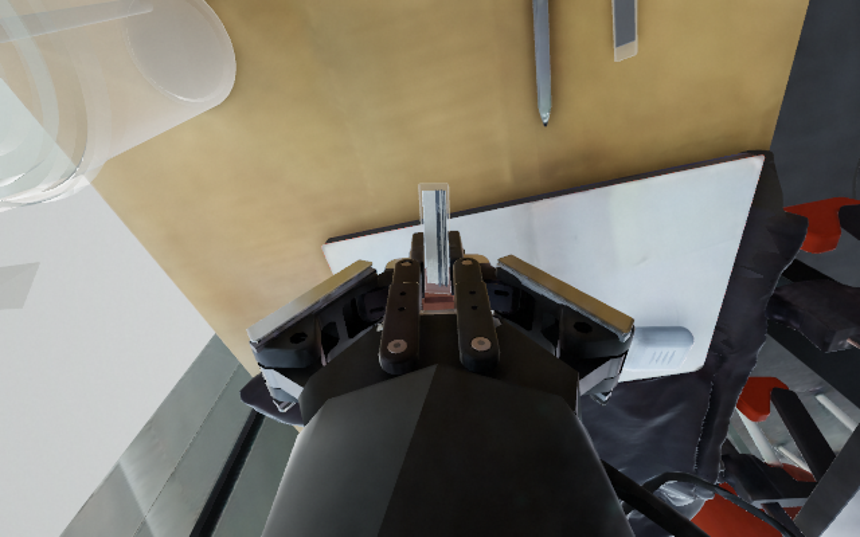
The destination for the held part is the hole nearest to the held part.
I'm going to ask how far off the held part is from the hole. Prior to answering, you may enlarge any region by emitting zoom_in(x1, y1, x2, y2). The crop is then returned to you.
zoom_in(370, 190, 510, 330)
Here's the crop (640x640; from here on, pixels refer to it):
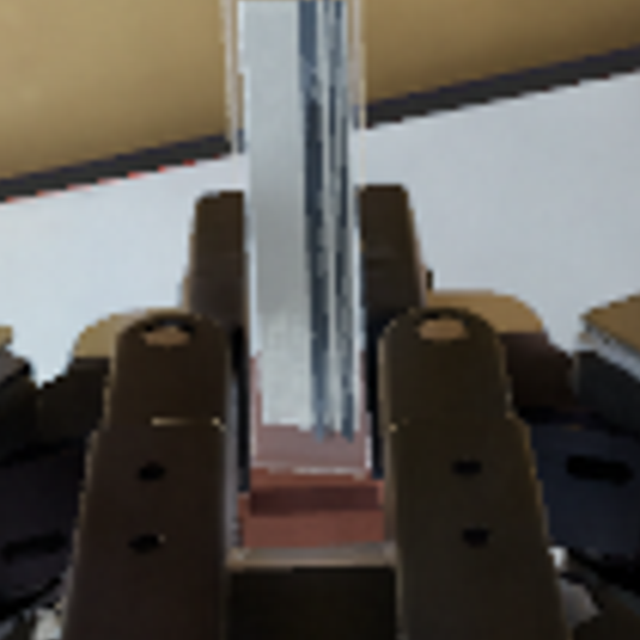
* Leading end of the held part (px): (311, 466)
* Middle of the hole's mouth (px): (314, 500)
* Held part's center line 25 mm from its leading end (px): (304, 297)
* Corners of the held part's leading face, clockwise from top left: (256, 455), (372, 463), (368, 477), (249, 469)
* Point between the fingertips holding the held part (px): (303, 262)
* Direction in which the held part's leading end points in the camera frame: [0.05, 0.90, 0.43]
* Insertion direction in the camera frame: [0.04, 0.84, 0.54]
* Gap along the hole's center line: 4 mm
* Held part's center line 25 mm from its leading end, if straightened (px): (305, 308)
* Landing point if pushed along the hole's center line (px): (312, 491)
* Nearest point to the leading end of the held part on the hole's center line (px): (313, 475)
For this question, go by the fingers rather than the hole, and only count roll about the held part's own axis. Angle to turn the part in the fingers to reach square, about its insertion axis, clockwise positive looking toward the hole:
-12°
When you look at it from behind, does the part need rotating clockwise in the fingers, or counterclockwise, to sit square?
counterclockwise
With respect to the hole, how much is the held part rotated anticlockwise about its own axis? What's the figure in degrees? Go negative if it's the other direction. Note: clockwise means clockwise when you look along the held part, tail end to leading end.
-12
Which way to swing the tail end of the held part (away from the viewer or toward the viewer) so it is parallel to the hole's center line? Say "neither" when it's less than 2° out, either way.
Toward
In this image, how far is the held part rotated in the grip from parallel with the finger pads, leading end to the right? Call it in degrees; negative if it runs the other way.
0
